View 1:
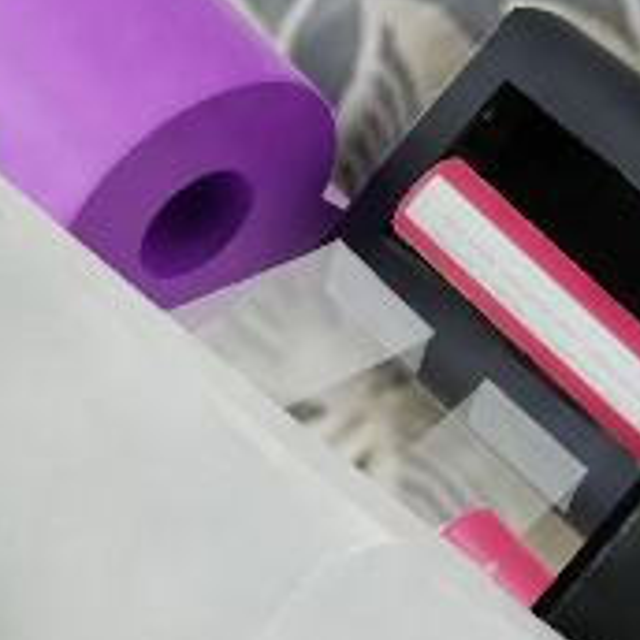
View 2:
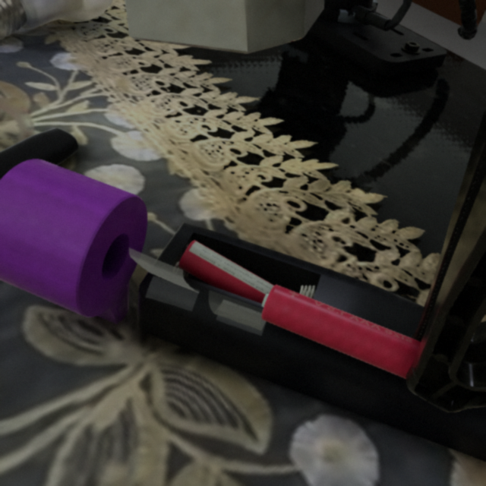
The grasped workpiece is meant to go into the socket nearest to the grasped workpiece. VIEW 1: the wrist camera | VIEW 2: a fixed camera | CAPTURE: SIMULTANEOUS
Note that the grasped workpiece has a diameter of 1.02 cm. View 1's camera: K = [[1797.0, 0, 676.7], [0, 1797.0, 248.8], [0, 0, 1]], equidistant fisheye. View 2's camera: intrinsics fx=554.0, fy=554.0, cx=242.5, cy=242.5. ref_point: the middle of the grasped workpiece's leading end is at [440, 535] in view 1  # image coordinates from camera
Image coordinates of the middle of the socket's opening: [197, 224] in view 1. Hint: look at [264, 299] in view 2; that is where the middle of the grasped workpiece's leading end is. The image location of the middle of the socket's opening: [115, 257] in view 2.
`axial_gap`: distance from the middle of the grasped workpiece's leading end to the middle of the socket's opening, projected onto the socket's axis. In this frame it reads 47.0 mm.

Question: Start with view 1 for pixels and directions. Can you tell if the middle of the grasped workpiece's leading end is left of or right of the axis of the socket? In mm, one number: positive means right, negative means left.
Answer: -3
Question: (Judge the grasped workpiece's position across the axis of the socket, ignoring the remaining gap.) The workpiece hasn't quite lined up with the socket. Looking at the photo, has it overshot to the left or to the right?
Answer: It has overshot to the left.
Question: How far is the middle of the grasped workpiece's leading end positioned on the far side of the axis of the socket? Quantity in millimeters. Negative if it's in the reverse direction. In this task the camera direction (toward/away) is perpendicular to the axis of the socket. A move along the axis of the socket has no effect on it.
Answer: -7
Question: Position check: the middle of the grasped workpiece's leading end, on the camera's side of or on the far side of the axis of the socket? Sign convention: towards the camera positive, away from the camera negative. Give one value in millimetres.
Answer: 7
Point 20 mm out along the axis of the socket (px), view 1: [309, 348]
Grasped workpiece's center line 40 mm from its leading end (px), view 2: [406, 357]
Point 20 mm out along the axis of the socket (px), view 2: [175, 281]
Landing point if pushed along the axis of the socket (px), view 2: [113, 240]
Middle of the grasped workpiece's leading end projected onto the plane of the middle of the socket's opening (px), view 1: [152, 216]
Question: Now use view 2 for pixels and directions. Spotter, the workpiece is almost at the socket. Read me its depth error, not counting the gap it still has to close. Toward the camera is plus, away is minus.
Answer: +7 mm
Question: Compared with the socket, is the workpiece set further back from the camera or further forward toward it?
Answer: Further forward
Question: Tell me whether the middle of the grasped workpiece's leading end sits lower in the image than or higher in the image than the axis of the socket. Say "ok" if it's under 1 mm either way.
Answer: Higher
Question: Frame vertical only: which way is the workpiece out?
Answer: Toward the top
